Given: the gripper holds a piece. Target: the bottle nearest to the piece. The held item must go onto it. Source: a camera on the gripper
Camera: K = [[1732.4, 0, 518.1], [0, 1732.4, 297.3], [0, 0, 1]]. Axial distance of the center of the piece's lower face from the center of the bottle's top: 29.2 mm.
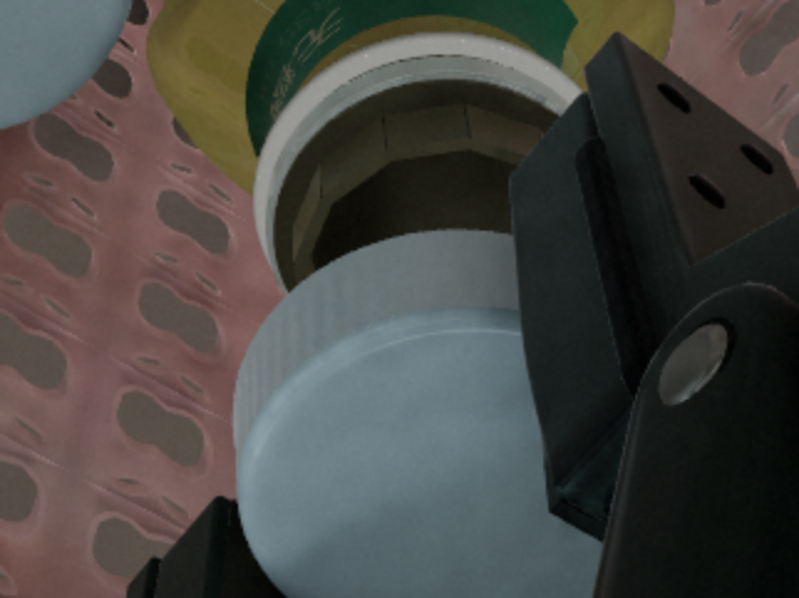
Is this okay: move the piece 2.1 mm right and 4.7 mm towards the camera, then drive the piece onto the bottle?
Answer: No. That move goes the wrong way. Move the piece 2.1 mm right and 4.7 mm away from the camera. Then guide it straight on.

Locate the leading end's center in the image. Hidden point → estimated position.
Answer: (447, 409)

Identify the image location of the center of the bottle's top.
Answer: (449, 276)

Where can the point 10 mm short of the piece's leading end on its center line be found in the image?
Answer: (456, 478)

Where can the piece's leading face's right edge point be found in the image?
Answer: (656, 378)

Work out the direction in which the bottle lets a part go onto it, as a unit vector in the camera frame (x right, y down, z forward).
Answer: [-0.12, -0.55, 0.83]

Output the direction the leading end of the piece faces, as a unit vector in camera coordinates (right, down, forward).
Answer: [-0.11, -0.55, 0.83]

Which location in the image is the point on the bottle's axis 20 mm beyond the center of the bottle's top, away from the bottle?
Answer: (467, 386)

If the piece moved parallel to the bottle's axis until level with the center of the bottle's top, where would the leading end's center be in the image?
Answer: (424, 242)

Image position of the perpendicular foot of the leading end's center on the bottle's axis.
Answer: (476, 445)
